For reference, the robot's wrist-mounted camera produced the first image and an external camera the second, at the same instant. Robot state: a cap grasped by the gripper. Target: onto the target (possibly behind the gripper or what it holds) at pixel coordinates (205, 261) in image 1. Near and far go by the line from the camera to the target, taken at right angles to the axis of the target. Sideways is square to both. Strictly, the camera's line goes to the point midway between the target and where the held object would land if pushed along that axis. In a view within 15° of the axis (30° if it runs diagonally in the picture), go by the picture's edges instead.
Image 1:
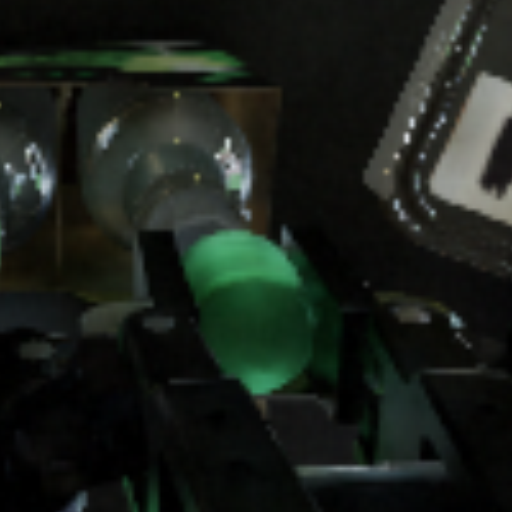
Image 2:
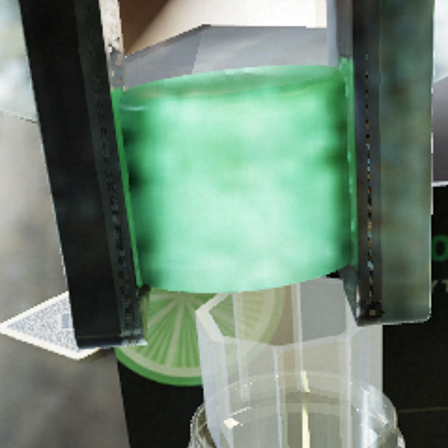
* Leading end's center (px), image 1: [229, 288]
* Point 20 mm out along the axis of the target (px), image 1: [223, 301]
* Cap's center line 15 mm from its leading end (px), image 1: [246, 329]
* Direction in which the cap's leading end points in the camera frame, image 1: [-0.04, -0.36, 0.93]
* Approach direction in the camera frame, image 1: [-0.02, -0.24, 0.97]
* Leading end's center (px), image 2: [245, 259]
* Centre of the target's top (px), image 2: [287, 309]
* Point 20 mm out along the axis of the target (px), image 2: [277, 123]
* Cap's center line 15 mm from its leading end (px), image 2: [232, 117]
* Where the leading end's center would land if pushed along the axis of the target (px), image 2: [248, 297]
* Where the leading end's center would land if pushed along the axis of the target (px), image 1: [225, 279]

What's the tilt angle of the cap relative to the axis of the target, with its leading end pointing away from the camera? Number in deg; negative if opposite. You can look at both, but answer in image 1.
-7

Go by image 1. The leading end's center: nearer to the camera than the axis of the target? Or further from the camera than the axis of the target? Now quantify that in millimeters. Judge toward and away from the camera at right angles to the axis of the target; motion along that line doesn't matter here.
Further, 5.4 mm
